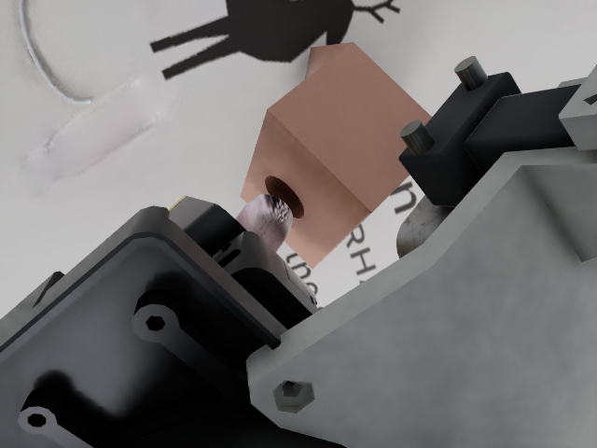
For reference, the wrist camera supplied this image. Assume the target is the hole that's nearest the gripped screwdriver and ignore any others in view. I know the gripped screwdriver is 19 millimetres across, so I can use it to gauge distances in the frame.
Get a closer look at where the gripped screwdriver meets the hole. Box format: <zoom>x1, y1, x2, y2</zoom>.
<zoom>210, 140, 320, 250</zoom>
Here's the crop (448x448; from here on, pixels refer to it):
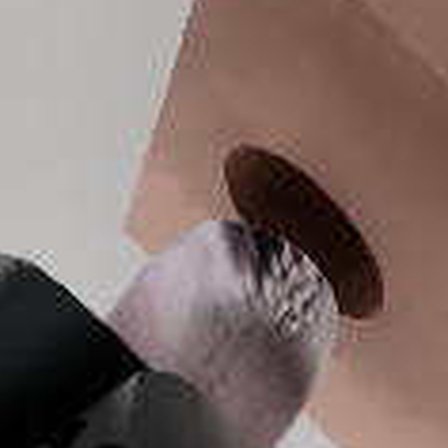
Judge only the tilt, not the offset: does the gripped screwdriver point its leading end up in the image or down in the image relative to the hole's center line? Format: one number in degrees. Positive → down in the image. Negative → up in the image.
-11
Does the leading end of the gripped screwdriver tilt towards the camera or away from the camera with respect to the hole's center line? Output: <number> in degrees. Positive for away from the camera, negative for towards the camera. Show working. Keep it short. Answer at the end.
If it were straight, the gripped screwdriver would be seen about 68° from end-on
It's seen about 57° from end-on
Its back end leans 68 - 57 = 11° towards the camera, so its leading end points away from the camera
Answer: 11
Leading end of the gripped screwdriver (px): (270, 270)
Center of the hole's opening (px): (302, 234)
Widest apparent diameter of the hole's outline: 219 px
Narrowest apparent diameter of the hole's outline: 87 px
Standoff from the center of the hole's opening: 5.0 mm
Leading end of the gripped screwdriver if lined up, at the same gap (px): (266, 266)
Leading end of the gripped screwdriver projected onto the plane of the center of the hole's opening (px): (306, 237)
